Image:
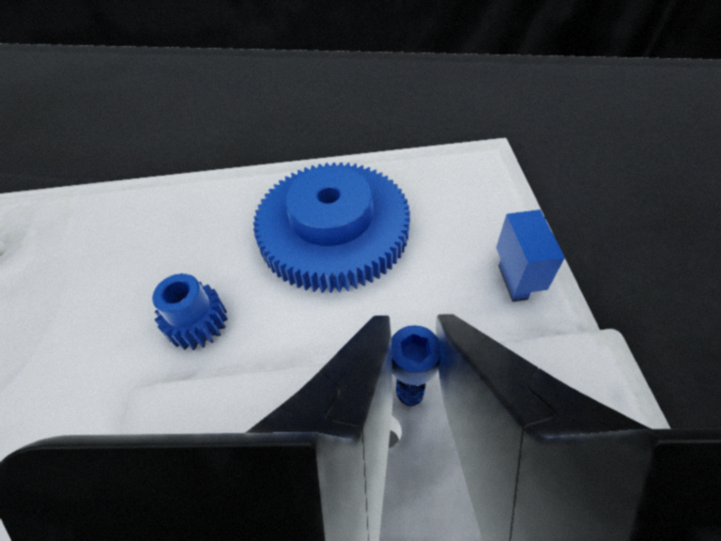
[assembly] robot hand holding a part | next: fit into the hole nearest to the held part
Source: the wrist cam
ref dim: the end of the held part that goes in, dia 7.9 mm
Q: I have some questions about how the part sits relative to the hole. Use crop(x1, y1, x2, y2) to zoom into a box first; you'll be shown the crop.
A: crop(350, 340, 520, 510)
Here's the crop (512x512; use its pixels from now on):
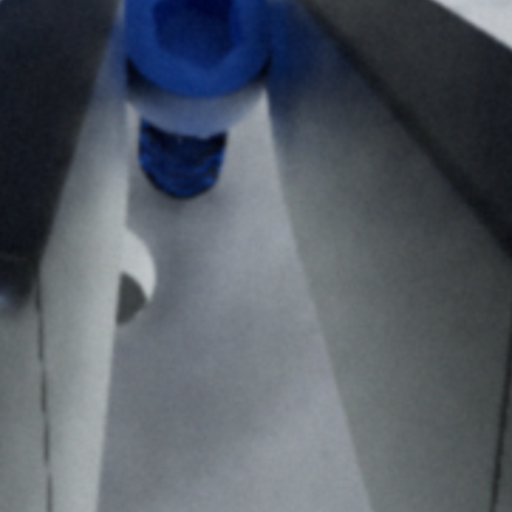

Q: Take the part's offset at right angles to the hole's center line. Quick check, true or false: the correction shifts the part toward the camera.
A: True

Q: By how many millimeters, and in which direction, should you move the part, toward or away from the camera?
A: 10.8 mm toward the camera

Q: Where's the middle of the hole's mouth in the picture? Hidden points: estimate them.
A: [104, 273]

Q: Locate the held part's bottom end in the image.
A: [180, 157]

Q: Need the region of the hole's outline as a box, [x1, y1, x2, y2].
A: [56, 223, 153, 325]

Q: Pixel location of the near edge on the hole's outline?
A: [101, 325]

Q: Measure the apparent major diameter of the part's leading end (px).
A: 86 px

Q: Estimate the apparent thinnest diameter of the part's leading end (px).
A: 80 px

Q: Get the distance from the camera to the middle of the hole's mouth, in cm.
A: 12.8 cm

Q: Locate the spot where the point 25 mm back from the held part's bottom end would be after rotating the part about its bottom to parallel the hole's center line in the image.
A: [193, 42]

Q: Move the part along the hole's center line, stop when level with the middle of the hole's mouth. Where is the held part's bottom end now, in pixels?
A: [179, 164]
